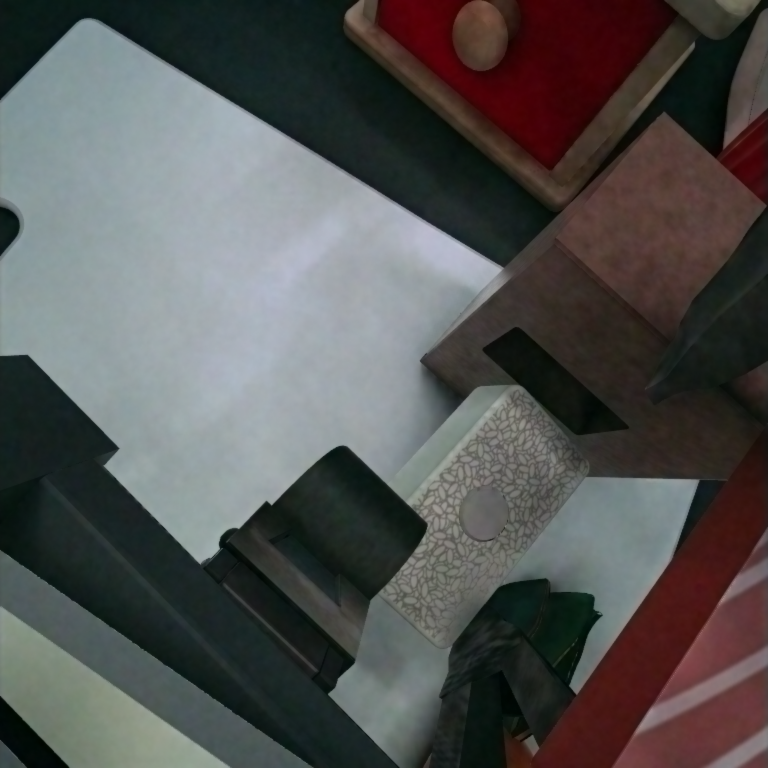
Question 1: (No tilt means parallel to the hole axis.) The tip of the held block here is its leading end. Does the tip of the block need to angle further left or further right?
Further left
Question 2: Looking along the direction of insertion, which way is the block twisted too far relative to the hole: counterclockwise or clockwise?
clockwise
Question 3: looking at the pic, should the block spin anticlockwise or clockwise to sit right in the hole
anticlockwise
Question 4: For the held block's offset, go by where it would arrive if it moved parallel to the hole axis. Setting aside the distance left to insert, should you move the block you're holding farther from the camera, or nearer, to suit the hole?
Nearer
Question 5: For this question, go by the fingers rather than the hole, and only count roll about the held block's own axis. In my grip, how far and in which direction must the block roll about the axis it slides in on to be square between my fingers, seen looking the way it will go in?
11° counterclockwise
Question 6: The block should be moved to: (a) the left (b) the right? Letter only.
a
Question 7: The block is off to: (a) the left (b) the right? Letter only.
b
